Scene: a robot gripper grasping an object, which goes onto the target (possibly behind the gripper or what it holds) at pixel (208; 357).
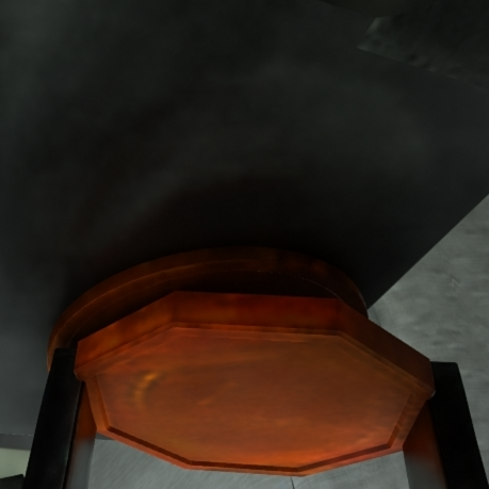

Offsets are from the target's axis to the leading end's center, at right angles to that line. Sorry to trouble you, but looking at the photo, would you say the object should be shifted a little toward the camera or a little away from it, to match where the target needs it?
away

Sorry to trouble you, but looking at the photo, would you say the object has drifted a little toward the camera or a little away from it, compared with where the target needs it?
toward

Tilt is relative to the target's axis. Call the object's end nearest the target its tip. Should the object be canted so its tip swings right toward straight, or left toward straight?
Left

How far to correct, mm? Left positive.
7 mm

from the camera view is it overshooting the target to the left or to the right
to the right

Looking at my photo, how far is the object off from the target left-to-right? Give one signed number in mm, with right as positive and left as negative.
+7 mm
